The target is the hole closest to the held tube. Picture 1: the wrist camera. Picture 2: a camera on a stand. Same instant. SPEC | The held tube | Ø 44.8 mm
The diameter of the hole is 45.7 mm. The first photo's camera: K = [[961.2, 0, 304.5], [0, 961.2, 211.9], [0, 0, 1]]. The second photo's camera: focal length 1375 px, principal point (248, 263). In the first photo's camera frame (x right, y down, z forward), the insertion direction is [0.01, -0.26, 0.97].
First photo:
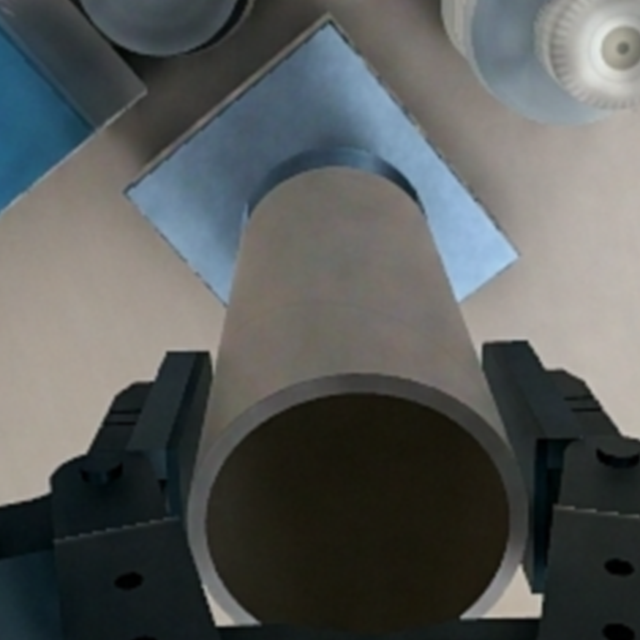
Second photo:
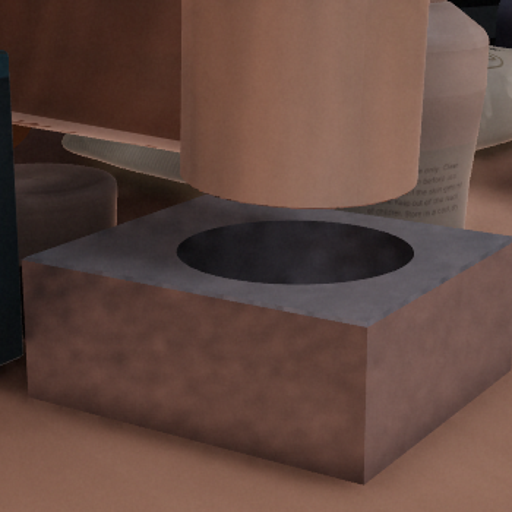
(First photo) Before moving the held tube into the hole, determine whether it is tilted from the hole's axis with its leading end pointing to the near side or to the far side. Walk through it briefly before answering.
Leading end at (336, 261)
50 mm back along its center line: (344, 361)
If it were straight, that would be at (341, 347)
The difference has a component of 14.1 px to the far side
At about 5.22 px/mm, that's 14.1 / 5.22 = 2.7 mm
Its tail end leans asin(2.7 / 50) = 3° that way, so its leading end points to the near side
So: Near side
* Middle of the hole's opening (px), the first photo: (334, 239)
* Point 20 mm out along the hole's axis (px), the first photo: (335, 264)
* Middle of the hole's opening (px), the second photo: (294, 249)
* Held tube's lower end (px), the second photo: (298, 175)
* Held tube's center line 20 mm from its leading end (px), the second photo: (302, 70)
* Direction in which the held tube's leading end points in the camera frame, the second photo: [-0.03, 0.95, 0.33]
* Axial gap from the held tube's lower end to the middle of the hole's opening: 14.9 mm
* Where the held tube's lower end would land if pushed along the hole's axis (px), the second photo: (297, 250)
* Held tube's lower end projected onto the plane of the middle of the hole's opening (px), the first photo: (335, 242)
